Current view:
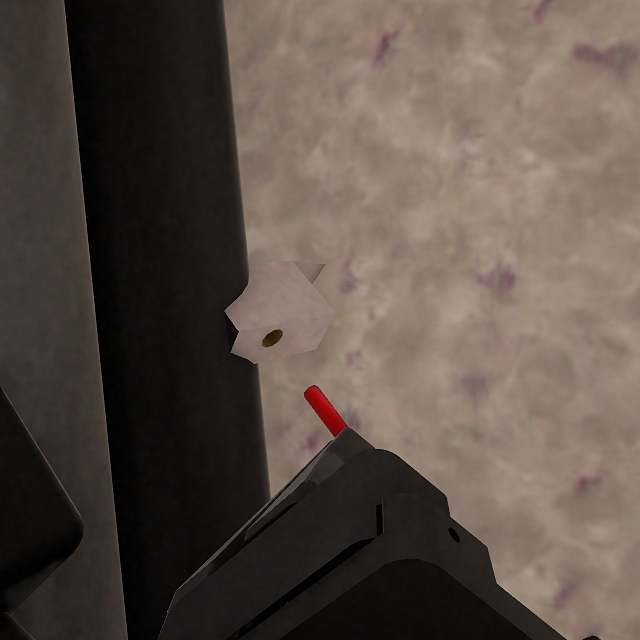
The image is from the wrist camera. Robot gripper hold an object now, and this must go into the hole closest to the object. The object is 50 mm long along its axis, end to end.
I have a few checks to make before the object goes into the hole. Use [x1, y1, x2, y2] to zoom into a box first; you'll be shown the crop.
[220, 300, 380, 460]
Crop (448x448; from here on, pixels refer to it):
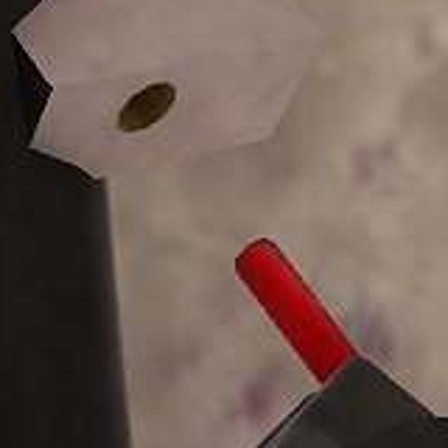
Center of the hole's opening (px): (147, 107)
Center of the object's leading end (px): (247, 245)
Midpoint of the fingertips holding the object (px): (369, 408)
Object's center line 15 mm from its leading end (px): (317, 340)
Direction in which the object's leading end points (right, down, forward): [-0.60, -0.78, 0.17]
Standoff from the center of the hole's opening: 23.7 mm
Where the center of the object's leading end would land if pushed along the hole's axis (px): (152, 117)
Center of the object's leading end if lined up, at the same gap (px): (242, 236)
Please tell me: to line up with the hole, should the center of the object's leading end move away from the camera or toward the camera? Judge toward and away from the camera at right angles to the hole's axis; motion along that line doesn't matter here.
Toward
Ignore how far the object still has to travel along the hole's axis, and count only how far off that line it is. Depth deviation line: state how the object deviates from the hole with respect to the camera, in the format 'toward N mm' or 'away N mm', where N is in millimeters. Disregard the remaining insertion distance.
away 3.0 mm
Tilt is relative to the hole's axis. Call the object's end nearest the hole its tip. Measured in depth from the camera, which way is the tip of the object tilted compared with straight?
Toward the camera
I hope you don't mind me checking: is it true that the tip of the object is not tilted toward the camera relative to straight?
No
